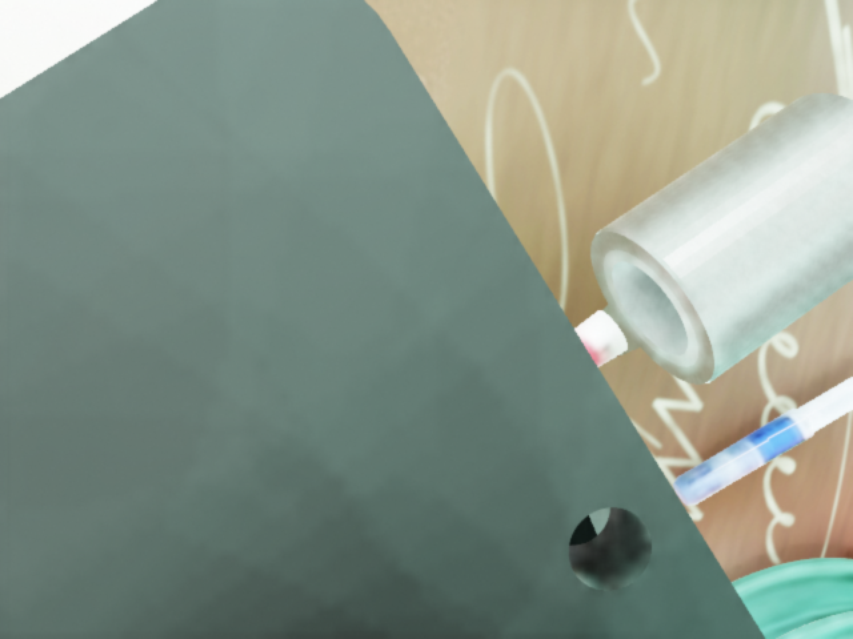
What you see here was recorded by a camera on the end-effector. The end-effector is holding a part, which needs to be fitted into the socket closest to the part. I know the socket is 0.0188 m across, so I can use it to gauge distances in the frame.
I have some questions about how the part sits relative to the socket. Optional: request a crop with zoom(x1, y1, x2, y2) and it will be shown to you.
zoom(570, 200, 740, 370)
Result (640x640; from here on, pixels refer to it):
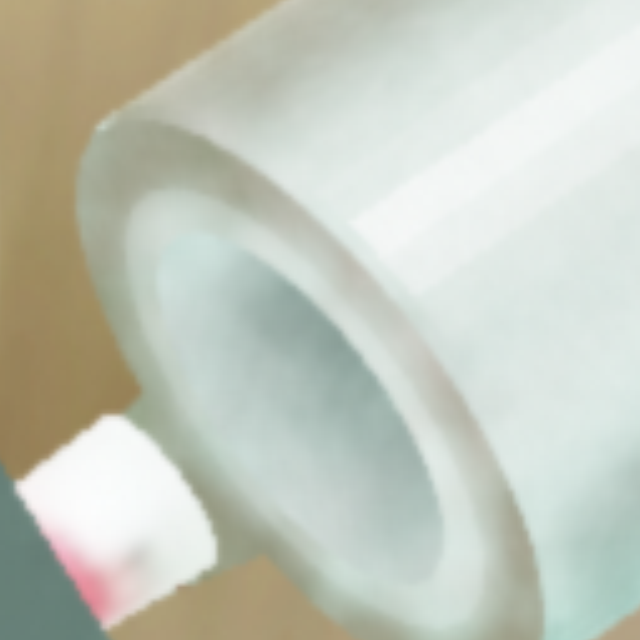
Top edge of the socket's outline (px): [169, 241]
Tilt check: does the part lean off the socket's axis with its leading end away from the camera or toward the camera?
Toward
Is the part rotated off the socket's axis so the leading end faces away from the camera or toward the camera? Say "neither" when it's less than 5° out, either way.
neither
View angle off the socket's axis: 68.2°
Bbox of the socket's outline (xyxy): [157, 232, 444, 585]
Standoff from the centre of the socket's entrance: 6 mm
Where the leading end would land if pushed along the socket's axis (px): [259, 421]
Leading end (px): [158, 491]
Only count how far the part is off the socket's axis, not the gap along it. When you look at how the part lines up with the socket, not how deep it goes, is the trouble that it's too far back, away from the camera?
Yes
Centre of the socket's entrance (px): [295, 410]
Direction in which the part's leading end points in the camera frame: [0.83, -0.55, 0.11]
